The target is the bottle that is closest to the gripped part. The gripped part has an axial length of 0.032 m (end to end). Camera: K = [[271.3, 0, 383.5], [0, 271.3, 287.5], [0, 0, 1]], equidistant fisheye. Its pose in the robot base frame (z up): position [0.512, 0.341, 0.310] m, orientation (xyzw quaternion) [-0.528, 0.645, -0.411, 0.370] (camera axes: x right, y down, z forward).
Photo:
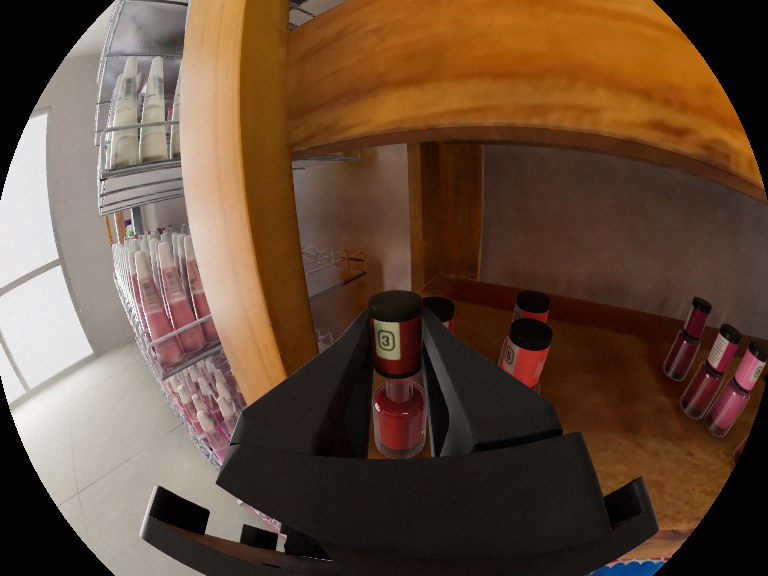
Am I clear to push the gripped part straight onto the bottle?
No. Tilt the gripped part's rear end 5° toward the camera, pivoting on its leading end. Move the gripped part 1 mm right and 2 mm away from the camera. Then push it straight on.
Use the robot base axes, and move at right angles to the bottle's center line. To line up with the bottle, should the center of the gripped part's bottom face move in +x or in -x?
+x
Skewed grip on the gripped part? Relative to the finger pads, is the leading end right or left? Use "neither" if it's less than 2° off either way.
neither
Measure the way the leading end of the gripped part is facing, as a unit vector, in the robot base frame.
[-0.08, 0.00, -1.00]
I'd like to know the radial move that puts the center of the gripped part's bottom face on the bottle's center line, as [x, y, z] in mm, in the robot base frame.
[1.6, -0.9, 0.0]
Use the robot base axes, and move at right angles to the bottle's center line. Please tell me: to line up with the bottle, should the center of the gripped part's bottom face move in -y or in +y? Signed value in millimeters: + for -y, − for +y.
+1
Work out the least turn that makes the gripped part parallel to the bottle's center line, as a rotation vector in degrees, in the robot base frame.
[0, -5, 0]
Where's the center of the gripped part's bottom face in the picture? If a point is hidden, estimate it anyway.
(398, 364)
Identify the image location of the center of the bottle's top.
(399, 376)
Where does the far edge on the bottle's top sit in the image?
(399, 367)
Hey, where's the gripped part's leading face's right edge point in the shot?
(422, 363)
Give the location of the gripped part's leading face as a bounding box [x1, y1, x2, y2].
[373, 352, 422, 379]
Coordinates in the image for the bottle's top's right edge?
(413, 375)
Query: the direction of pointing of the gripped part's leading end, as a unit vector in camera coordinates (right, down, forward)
[0.06, 0.95, 0.31]
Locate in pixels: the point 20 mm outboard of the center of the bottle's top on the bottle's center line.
(398, 341)
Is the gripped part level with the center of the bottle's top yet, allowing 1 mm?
No
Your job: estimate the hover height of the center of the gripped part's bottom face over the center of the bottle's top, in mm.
9
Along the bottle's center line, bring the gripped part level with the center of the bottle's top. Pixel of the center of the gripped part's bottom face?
(398, 378)
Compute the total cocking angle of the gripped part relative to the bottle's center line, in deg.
5
